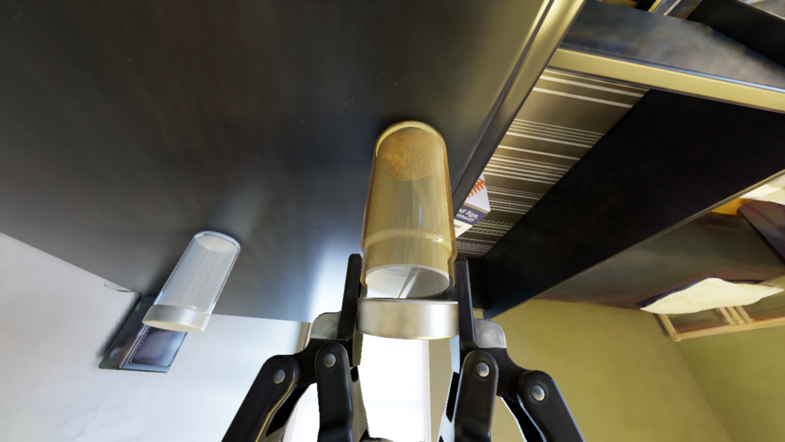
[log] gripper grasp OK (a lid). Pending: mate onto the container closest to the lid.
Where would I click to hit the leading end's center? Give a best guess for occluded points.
[407, 299]
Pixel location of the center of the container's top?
[407, 259]
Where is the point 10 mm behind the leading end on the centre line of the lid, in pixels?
[406, 323]
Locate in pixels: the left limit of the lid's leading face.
[358, 297]
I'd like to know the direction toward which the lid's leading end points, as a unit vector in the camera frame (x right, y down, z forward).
[0.03, -0.96, 0.28]
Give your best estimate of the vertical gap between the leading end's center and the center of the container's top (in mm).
14.1
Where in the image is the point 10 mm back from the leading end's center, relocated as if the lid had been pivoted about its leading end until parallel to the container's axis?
[406, 322]
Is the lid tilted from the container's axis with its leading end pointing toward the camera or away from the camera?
Toward
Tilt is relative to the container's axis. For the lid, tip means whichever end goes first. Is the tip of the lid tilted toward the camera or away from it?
toward
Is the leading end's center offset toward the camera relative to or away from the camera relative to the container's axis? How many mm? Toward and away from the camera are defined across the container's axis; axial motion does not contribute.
11.4 mm away
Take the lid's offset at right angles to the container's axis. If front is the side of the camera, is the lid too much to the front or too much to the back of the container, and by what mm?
Too much to the back, 11.4 mm.
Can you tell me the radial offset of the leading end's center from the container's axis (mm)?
11.5
